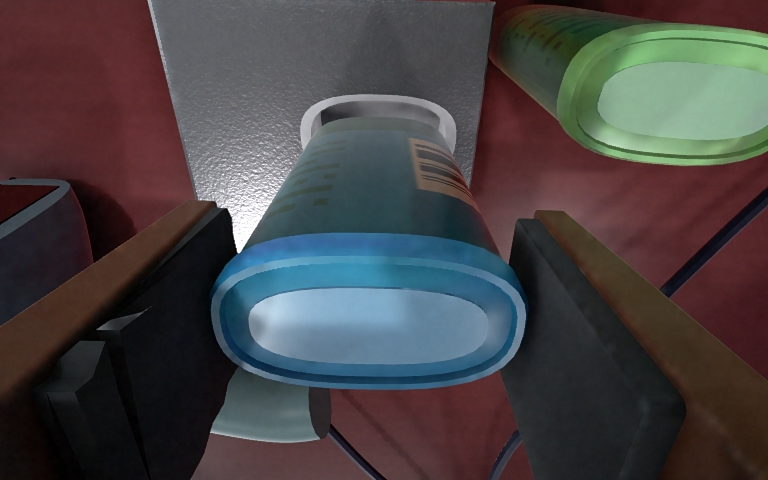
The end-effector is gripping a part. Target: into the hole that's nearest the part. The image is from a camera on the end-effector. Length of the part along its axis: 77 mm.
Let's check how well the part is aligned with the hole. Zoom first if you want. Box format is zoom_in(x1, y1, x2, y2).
zoom_in(110, 0, 580, 470)
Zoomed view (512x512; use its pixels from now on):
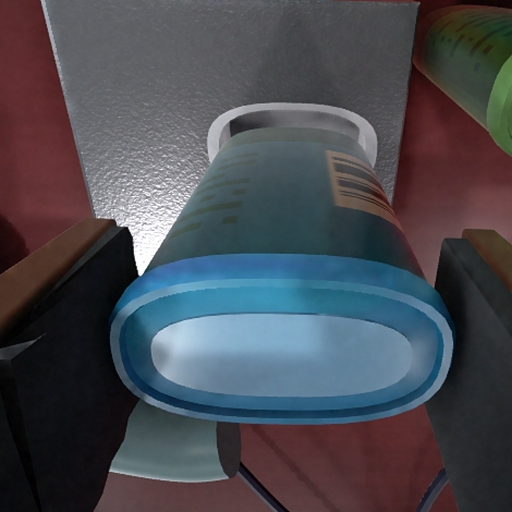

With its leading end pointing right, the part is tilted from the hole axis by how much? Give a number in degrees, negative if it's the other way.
-1

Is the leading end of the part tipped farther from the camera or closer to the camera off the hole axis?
farther

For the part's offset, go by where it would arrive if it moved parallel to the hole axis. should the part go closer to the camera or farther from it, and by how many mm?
closer to the camera, 1.7 mm

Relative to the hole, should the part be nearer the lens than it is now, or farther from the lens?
Nearer
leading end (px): (292, 168)
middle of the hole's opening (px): (292, 151)
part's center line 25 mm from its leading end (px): (290, 201)
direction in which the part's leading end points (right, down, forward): [0.00, -0.46, 0.89]
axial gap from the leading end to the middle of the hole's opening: 8.3 mm
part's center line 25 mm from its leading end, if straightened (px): (288, 209)
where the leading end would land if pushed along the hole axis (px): (293, 157)
